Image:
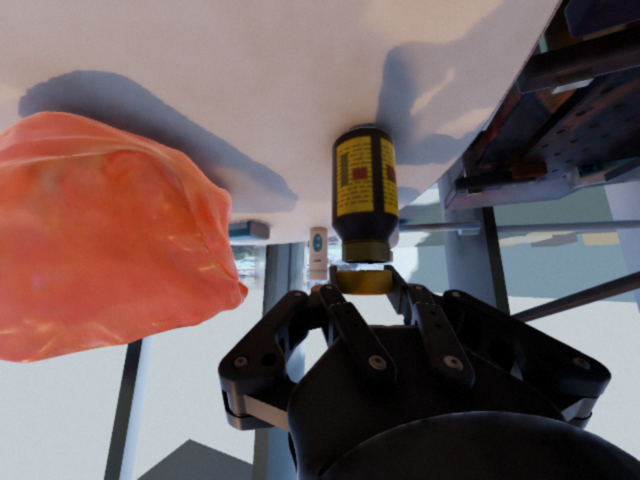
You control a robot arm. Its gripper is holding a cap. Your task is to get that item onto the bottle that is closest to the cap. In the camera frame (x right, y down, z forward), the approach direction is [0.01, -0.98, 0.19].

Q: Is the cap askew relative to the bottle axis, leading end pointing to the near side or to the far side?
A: Near side
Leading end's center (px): (362, 270)
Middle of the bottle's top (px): (365, 262)
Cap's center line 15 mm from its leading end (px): (363, 290)
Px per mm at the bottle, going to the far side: 0.1
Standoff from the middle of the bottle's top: 6 mm
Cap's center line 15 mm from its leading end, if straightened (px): (363, 290)
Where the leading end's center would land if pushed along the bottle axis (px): (362, 262)
